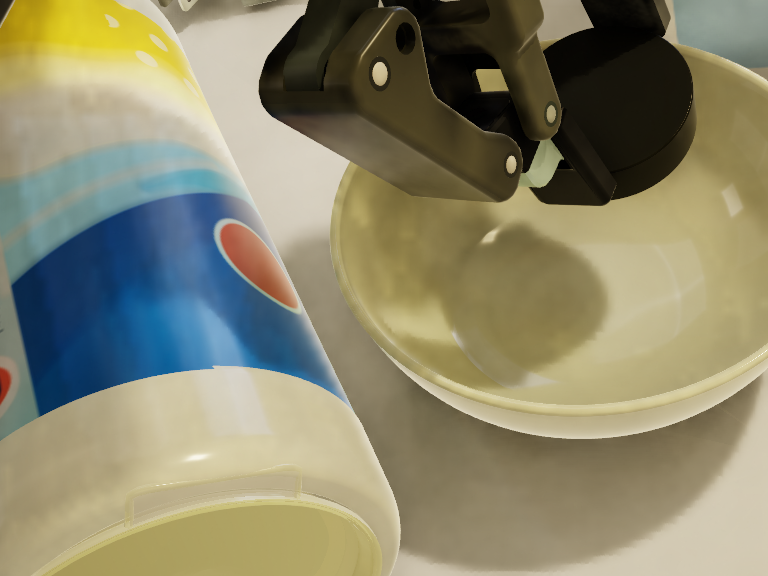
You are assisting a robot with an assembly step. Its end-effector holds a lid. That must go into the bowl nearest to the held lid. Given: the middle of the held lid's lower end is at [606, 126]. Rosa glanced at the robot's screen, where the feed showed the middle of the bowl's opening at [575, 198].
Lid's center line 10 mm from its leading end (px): [601, 106]
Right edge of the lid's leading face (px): [696, 113]
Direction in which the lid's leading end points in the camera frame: [0.32, 0.43, 0.84]
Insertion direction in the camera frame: [0.18, 0.62, 0.76]
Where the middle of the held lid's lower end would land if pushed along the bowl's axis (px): [607, 149]

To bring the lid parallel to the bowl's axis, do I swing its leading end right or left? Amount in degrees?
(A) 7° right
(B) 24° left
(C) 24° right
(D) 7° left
D

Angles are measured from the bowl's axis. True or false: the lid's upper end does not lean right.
true

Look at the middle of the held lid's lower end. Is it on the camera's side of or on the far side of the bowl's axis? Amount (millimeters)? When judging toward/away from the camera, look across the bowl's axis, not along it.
18.5 mm to the far side

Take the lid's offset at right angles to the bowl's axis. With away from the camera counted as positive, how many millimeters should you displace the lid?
-18.5 mm

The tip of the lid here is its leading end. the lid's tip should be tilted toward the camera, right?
yes
